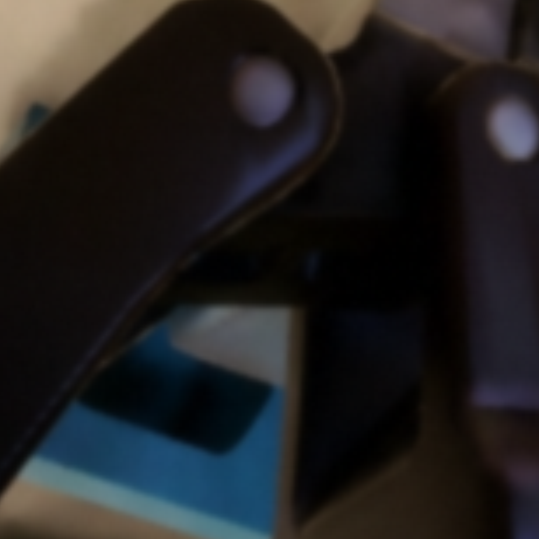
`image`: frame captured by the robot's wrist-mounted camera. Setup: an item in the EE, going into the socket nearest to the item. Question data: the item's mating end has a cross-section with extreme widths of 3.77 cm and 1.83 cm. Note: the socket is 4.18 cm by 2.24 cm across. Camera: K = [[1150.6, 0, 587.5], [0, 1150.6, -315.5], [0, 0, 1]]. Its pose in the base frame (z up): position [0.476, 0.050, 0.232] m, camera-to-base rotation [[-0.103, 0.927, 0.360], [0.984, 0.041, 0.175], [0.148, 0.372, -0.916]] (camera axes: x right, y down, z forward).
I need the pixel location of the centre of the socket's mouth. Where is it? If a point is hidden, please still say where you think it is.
[178, 361]
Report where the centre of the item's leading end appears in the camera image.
[230, 339]
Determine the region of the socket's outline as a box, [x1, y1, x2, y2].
[71, 264, 285, 454]
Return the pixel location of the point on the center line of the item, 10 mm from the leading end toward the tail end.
[251, 324]
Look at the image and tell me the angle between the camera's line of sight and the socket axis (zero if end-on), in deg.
27°
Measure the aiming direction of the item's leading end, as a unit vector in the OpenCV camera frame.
[-0.56, 0.60, 0.57]
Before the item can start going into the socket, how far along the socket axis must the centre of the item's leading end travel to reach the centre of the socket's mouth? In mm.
2.1 mm
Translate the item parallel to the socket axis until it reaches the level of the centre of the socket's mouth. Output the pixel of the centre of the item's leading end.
[225, 340]
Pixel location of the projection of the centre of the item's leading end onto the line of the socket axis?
[183, 361]
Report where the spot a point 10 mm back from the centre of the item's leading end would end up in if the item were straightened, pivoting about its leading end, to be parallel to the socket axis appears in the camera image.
[258, 337]
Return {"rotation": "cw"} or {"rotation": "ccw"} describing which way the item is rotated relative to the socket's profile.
{"rotation": "cw"}
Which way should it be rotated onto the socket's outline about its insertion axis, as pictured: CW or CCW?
CCW
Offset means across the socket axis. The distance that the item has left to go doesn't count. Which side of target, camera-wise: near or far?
Far.
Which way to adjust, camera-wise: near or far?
Near.
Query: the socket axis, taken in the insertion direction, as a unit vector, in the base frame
[0.65, -0.56, -0.52]
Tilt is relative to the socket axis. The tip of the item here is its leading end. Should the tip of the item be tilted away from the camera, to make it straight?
No
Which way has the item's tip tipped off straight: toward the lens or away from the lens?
Away from the lens, by 8°.
